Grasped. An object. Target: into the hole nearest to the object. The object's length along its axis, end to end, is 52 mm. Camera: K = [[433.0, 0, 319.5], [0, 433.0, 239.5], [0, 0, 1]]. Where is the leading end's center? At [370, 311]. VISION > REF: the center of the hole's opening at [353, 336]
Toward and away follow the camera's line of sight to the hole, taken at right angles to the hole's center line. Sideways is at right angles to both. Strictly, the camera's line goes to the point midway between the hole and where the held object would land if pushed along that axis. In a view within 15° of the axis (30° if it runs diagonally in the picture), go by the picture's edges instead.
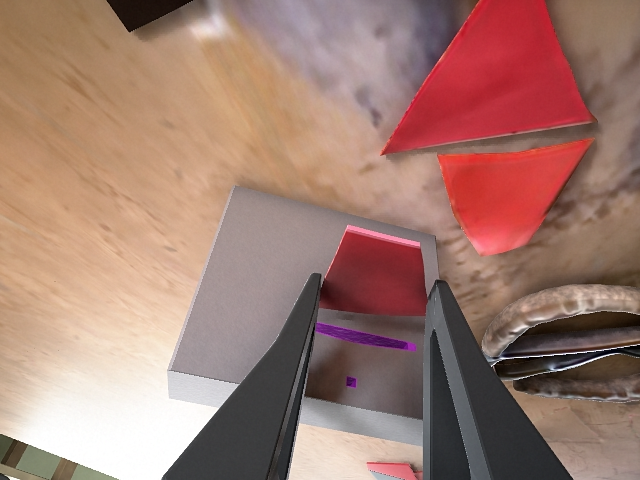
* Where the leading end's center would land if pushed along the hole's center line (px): [359, 328]
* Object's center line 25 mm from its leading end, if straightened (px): [396, 272]
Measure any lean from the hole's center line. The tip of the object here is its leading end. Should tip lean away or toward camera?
toward
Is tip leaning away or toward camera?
away
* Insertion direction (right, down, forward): [-0.24, 0.63, 0.74]
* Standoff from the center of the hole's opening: 12 mm
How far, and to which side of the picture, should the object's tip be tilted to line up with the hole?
10° to the left
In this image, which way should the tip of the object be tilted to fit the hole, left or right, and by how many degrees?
Left, 10 degrees
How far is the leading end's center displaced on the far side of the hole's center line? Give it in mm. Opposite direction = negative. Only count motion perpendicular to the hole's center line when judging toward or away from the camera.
+5
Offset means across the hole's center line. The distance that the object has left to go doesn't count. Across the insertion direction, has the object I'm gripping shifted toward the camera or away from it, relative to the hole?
It has shifted away from the camera.
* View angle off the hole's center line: 33°
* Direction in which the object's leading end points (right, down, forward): [0.05, 0.55, 0.84]
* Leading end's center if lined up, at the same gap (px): [364, 320]
